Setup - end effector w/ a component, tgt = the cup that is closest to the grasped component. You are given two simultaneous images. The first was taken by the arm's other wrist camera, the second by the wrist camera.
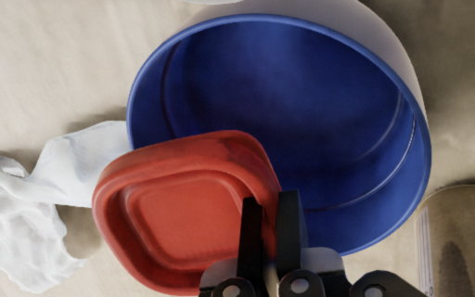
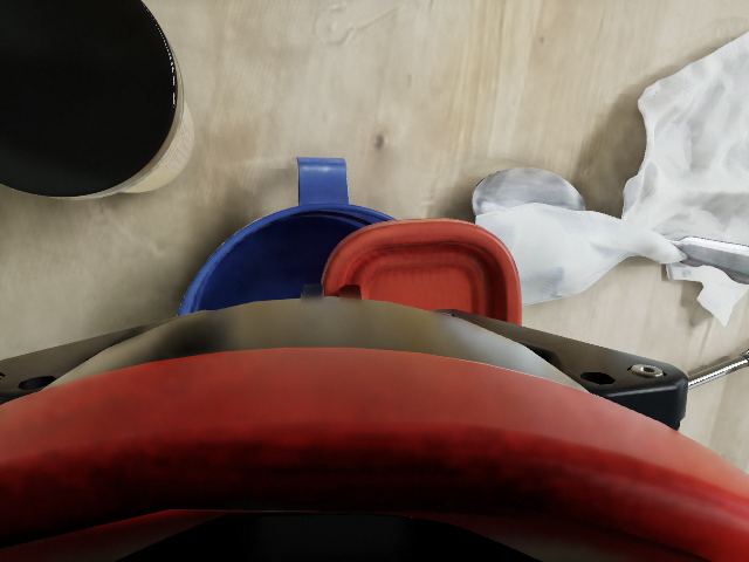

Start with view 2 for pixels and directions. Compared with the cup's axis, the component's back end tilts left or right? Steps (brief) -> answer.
Leading end at x=414, y=321
10 mm back along its center line: x=419, y=329
If it were straight, that would be at x=425, y=328
The difference has a component of 5.6 px left
At about 2.87 px/mm, that's 5.6 / 2.87 = 2.0 mm
Its back end leans asin(2.0 / 10) = 12° that way, so its leading end points right
Final answer: left

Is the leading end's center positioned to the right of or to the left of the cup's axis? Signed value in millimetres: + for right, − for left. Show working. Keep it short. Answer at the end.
Leading end at x=414, y=321, cup at x=330, y=354
Gap along the axis ≈ 11.5 mm
Pushed straight in, it lands at x=404, y=314
Its miss has a component of 73.6 px right
Scale that way ≈ 2.68 px/mm
Offset = 73.6 / 2.68 = 27.5 mm
Final answer: 27.5

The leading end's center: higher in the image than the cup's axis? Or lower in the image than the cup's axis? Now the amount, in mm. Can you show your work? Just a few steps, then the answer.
Leading end at x=414, y=321, cup at x=330, y=354
Gap along the axis ≈ 11.5 mm
Pushed straight in, it lands at x=404, y=314
Its miss has a component of 34.8 px toward the top of the picture
Scale that way ≈ 2.69 px/mm
Offset = 34.8 / 2.69 = 12.9 mm
Final answer: 12.9 mm higher

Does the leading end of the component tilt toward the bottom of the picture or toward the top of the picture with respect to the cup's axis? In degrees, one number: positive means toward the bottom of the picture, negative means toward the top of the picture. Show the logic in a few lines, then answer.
Leading end at x=414, y=321
10 mm back along its center line: x=419, y=329
If it were straight, that would be at x=425, y=328
The difference has a component of 0.4 px toward the bottom of the picture
At about 2.97 px/mm, that's 0.4 / 2.97 = 0.1 mm
Its back end leans asin(0.1 / 10) = 1° that way, so its leading end points toward the top of the picture
Final answer: -1

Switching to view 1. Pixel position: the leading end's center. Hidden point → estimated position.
x=198, y=211

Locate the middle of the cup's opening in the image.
x=267, y=160

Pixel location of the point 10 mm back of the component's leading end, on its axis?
x=194, y=231

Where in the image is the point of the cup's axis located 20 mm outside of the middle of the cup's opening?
x=254, y=200

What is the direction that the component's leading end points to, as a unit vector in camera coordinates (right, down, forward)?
[0.07, -0.57, 0.82]

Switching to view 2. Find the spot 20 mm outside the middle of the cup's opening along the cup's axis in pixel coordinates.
x=342, y=372

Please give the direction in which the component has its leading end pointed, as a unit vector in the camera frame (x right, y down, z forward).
[-0.08, -0.17, 0.98]

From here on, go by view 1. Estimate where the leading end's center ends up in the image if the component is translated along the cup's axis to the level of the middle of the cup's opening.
x=207, y=190
